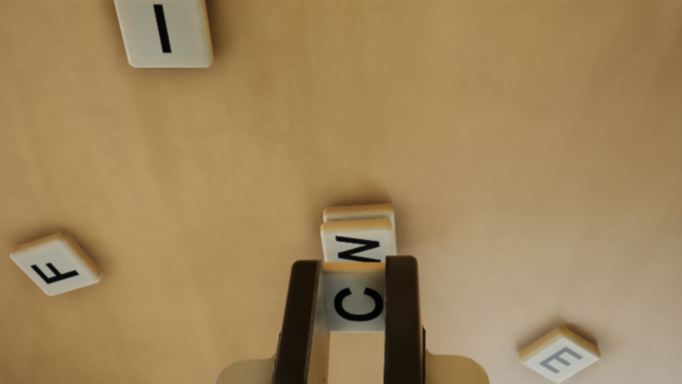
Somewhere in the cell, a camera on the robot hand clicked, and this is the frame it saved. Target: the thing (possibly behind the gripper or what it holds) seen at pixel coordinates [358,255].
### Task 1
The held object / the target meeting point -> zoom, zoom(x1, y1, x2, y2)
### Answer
zoom(240, 110, 460, 330)
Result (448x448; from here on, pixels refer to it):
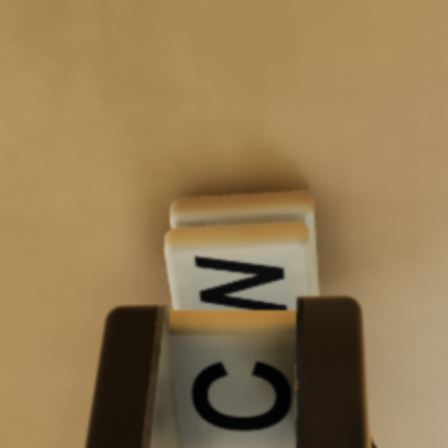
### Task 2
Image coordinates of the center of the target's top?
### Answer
[241, 296]
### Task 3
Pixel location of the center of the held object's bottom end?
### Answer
[242, 372]
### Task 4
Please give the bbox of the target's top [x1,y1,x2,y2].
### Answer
[162, 238, 316, 349]
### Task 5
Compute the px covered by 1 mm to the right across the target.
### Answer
7.6
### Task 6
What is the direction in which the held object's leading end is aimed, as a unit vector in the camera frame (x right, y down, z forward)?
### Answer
[0.07, -0.47, 0.88]
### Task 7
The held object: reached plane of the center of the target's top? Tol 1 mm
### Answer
No
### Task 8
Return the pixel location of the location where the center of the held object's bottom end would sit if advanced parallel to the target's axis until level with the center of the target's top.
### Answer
[243, 270]
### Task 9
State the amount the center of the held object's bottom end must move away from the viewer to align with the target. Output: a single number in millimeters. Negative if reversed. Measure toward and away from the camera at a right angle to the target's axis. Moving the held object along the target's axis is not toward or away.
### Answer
+4.6
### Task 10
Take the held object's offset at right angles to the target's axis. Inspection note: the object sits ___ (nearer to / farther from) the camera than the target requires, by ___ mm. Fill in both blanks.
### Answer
Nearer to, 4.6 mm
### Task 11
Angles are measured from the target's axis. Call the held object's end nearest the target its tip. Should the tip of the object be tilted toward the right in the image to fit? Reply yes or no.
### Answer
no
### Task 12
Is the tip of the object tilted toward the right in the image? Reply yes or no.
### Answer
yes
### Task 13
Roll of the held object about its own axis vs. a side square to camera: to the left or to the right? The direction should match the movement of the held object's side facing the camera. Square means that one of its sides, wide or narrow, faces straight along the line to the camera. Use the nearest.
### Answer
Left
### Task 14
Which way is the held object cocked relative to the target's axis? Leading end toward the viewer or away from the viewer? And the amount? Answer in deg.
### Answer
11° away
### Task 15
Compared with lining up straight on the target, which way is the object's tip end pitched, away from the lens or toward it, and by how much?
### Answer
Away from the lens, 11°
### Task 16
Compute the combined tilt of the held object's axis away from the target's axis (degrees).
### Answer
11
